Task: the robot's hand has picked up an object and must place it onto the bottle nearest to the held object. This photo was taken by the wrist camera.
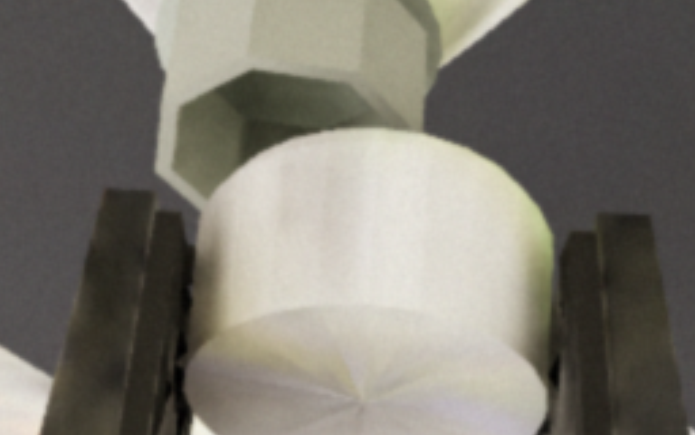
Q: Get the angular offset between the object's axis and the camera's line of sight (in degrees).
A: 55 deg
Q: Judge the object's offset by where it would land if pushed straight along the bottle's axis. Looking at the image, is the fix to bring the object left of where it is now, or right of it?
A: The fix is to bring it left.
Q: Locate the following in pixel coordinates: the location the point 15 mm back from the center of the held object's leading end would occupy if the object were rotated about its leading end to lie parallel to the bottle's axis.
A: (365, 376)
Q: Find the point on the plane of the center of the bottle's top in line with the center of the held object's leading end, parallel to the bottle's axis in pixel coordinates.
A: (379, 161)
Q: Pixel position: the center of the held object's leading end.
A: (375, 227)
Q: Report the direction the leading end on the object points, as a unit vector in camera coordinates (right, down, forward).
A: [0.08, -0.85, 0.53]
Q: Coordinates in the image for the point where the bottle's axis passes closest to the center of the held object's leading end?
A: (279, 220)
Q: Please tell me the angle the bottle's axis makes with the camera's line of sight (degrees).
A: 48 deg
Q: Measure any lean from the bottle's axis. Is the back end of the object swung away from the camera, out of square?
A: Yes
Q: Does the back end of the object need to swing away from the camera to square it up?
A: No
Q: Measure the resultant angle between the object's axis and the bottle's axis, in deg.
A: 5 deg
